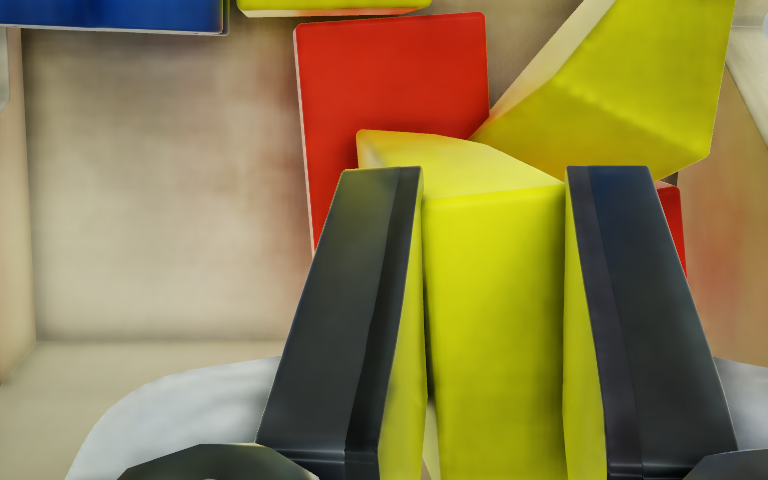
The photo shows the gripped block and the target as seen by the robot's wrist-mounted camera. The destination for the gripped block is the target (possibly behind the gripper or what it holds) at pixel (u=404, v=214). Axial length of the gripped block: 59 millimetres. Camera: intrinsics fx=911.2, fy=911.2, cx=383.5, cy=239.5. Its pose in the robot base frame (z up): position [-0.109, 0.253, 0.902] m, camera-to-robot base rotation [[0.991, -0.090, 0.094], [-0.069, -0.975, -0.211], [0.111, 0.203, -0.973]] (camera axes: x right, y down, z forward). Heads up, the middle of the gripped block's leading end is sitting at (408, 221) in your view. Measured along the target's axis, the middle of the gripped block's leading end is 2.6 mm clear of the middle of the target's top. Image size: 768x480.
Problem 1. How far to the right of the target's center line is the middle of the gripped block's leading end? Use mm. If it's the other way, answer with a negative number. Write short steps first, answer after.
Leading end at (408, 221), target at (404, 214)
Gap along the axis ≈ 2.6 mm
Pushed straight on, it lands at (405, 218)
Its miss has a component of 1.3 px right
Scale that way ≈ 6.46 px/mm
Offset = 1.3 / 6.46 = 0.2 mm
=> 0.2
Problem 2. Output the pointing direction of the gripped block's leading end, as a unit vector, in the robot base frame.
[-0.02, 0.01, -1.00]
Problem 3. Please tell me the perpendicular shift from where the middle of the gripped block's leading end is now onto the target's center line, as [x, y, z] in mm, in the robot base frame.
[-0.2, 0.6, 0.0]
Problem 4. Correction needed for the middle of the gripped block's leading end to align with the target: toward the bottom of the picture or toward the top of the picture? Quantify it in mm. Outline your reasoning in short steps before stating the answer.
Leading end at (408, 221), target at (404, 214)
Gap along the axis ≈ 2.6 mm
Pushed straight on, it lands at (405, 218)
Its miss has a component of 3.6 px toward the bottom of the picture
Scale that way ≈ 6.41 px/mm
Offset = 3.6 / 6.41 = 0.6 mm
=> 0.6 mm up
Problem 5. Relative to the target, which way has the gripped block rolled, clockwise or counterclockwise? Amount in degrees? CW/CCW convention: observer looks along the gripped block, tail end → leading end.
1° counterclockwise
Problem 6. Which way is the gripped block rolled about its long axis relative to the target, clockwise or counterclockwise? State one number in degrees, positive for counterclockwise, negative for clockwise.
1
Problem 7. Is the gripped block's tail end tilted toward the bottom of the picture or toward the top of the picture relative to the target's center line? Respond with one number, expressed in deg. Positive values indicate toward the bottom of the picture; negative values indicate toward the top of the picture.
1
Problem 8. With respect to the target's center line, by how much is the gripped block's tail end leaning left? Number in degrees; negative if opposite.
-1
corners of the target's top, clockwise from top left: (293, 22), (487, 9), (503, 386), (327, 405)
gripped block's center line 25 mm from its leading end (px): (438, 259)
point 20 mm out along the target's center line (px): (424, 241)
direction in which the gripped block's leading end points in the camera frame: [-0.13, -0.21, 0.97]
